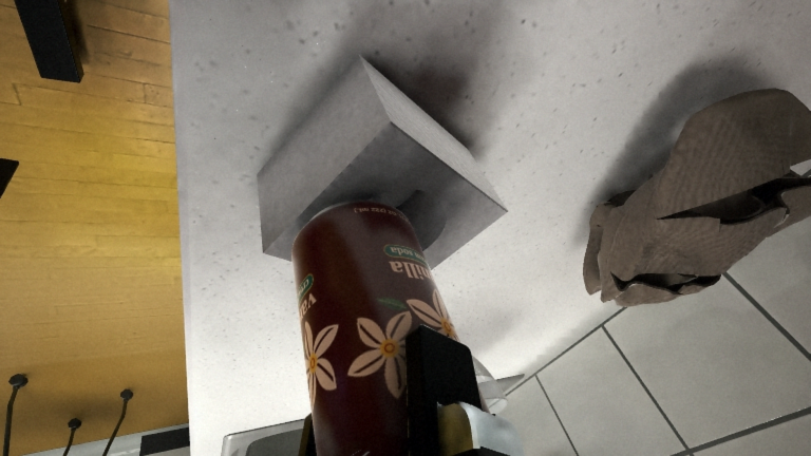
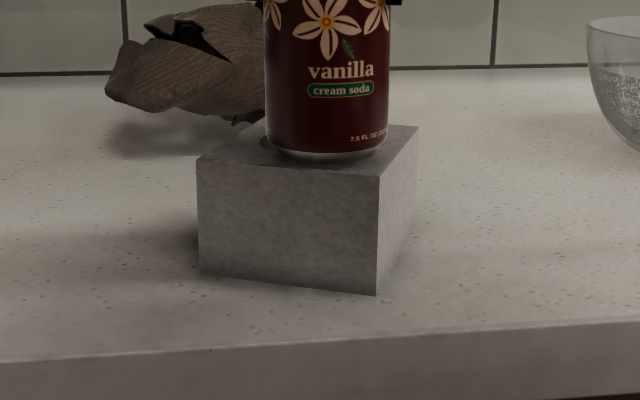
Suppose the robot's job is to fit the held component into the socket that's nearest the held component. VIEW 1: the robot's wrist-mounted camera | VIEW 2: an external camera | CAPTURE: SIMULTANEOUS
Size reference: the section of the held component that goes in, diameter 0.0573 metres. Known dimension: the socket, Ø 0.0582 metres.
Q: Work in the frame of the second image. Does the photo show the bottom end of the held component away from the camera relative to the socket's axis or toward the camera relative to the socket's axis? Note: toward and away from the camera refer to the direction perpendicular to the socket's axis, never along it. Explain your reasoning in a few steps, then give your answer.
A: The second image: leading end at (326, 151), socket at (317, 142)
The first image: leading end at (351, 233), socket at (393, 231)
Let g be the gap along the axis, d the offset away from the second image's camera, and s the offset to the right in the second image
s ≈ 4.6 mm
In the second image it looks -4.2 mm out along the axis: 0.97 g + 0.25 d = -4.2
In the first image it looks -19.5 mm across the axis (right is positive): 0.73 d - 0.68 s = -19.5
Solving: g = 1.5 mm, d = -22.4 mm
So: toward
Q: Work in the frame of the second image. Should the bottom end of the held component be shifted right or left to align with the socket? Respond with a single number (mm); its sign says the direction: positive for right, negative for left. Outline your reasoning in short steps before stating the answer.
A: Leading end at (326, 151), socket at (317, 142)
Gap along the axis ≈ 1.4 mm
Pushed straight in, it lands at (326, 153)
Its miss has a component of 9.4 px right
Scale that way ≈ 2.06 px/mm
Offset = 9.4 / 2.06 = 4.6 mm
So: -4.6
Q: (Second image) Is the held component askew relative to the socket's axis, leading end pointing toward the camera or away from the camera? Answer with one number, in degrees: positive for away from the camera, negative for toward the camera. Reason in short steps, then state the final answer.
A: If it were straight, the held component would be seen about 75° from end-on
It's seen about 74° from end-on
Its back end leans 75 - 74 = 1° toward the camera, so its leading end points away from the camera
So: 1
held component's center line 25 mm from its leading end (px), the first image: (362, 275)
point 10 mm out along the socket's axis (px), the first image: (399, 246)
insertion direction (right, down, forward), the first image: [-0.29, -0.73, 0.61]
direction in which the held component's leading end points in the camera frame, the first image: [-0.29, -0.73, 0.62]
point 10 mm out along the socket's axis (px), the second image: (317, 122)
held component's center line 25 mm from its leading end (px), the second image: (327, 99)
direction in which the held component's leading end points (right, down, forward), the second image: [0.00, 0.95, 0.32]
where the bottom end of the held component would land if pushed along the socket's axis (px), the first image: (350, 231)
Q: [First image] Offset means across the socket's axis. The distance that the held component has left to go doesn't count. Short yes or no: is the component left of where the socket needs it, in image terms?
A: Yes
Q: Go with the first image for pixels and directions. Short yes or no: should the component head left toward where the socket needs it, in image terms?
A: No
